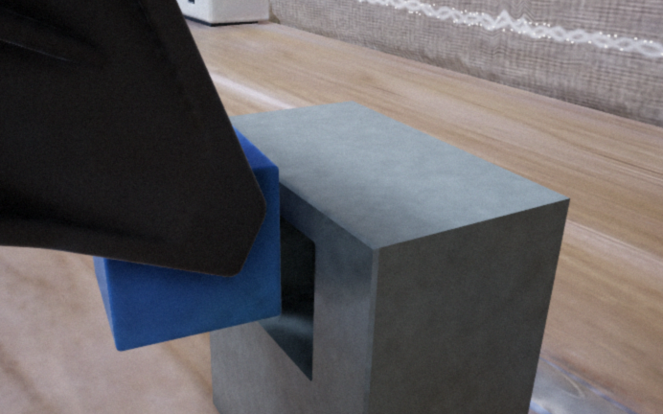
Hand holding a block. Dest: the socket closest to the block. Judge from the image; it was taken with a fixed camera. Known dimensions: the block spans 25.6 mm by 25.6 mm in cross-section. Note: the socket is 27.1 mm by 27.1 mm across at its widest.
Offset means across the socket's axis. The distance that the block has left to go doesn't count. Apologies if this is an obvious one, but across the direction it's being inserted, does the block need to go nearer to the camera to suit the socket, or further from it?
further

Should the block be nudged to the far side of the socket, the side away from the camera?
Yes

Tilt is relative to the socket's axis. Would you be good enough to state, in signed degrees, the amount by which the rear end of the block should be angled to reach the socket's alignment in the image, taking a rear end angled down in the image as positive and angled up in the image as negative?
+3°

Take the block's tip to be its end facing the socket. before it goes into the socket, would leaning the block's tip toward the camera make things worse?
yes

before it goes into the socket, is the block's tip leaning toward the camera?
yes

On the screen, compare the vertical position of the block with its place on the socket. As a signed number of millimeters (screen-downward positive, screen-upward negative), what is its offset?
-12.1 mm

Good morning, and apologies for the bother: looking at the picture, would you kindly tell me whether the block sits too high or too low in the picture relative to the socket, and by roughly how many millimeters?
Too high, by 12.1 mm
